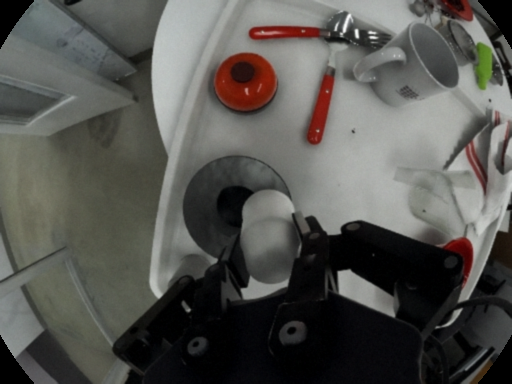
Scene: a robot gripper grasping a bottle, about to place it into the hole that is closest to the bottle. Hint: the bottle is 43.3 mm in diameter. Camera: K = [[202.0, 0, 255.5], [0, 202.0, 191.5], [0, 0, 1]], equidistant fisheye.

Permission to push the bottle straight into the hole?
No. Swing the bottle's back end 11° toward the top of the picture, pivoting on its leading end. Shift the bottle 27.3 mm left. Then push it straight in.
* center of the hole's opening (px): [236, 212]
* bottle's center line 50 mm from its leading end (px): [270, 248]
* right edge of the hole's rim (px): [263, 213]
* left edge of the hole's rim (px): [209, 212]
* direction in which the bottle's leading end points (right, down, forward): [0.03, -0.33, 0.94]

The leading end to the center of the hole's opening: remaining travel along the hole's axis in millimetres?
Can't tell exactly from this far: roughly 0 to 19 mm. A closer look would help.
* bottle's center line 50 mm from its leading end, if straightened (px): [272, 234]
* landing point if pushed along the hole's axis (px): [268, 212]
